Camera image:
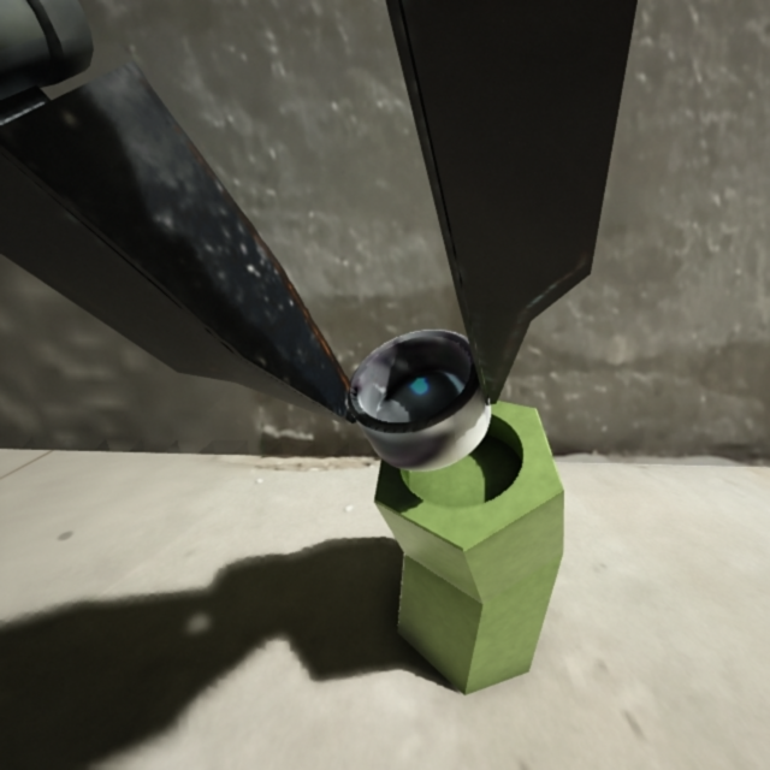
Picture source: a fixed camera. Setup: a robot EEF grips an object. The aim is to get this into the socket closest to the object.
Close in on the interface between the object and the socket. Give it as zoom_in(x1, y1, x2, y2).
zoom_in(310, 300, 570, 560)
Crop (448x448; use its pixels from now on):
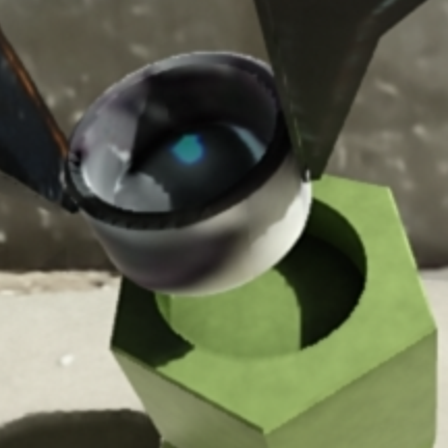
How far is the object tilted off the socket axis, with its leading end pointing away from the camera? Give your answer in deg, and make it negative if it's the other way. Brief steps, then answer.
If it were straight, the object would be seen about 47° from end-on
It's seen about 40° from end-on
Its rear end leans 47 - 40 = 7° towards the camera, so its leading end points away from the camera
=> 7
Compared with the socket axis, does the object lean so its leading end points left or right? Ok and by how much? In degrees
2 deg right
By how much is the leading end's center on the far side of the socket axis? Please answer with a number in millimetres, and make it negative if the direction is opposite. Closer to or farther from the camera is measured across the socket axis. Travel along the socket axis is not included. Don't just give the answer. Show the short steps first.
Leading end at [201, 204], socket at [253, 262]
Gap along the axis ≈ 10.8 mm
Pushed straight in, it lands at [218, 254]
Its miss has a component of 18.0 px away from the camera
Scale that way ≈ 5.19 px/mm
Offset = 18.0 / 5.19 = 3.5 mm
=> 3.5
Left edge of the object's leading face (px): [104, 235]
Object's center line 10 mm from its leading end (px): [182, 157]
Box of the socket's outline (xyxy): [153, 189, 367, 358]
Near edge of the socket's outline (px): [285, 355]
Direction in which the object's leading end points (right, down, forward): [0.34, 0.67, 0.66]
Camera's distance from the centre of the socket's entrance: 8.4 cm
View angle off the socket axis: 40 deg
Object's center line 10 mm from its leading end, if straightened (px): [183, 150]
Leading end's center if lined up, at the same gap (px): [239, 211]
